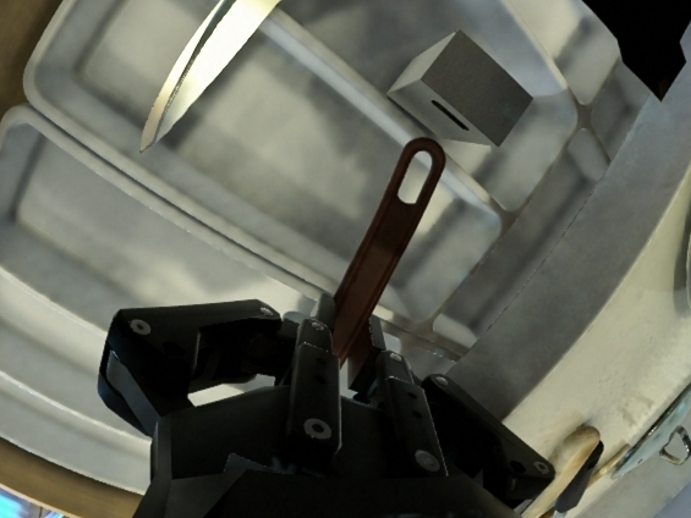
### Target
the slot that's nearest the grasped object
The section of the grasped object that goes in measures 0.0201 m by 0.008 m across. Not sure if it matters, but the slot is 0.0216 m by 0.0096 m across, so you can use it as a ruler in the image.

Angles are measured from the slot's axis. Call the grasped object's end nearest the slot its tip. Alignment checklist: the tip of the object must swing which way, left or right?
right
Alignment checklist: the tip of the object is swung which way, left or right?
left
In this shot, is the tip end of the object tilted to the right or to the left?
It's tilted to the left.
